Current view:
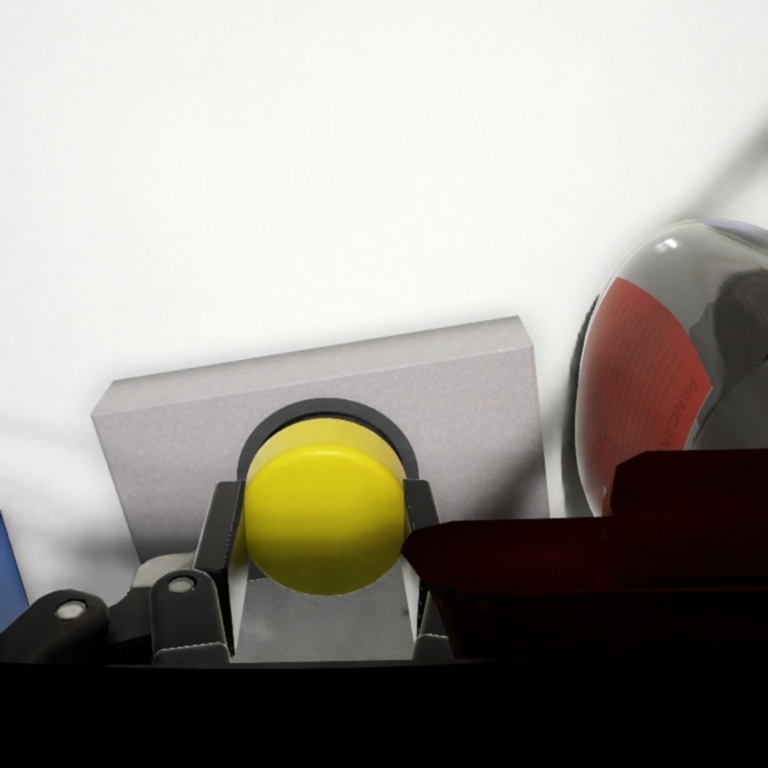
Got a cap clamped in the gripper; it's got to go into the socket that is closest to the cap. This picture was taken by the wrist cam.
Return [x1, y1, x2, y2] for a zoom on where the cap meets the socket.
[100, 220, 550, 670]
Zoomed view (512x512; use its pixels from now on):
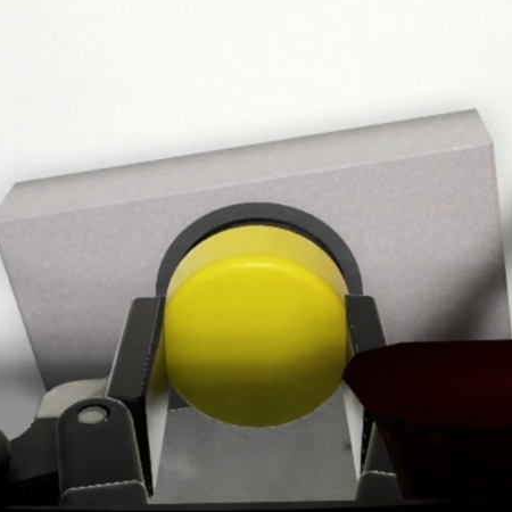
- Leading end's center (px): (258, 310)
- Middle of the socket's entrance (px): (259, 296)
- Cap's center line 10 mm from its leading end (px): (255, 332)
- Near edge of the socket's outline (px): (265, 217)
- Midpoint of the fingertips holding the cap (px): (255, 331)
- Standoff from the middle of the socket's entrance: 30 mm
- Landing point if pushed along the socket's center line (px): (263, 246)
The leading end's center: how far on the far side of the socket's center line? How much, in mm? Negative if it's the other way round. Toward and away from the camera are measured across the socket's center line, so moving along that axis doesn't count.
-14
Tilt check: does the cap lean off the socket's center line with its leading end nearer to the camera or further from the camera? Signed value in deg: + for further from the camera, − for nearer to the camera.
4
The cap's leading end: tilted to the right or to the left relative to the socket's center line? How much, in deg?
1 deg right
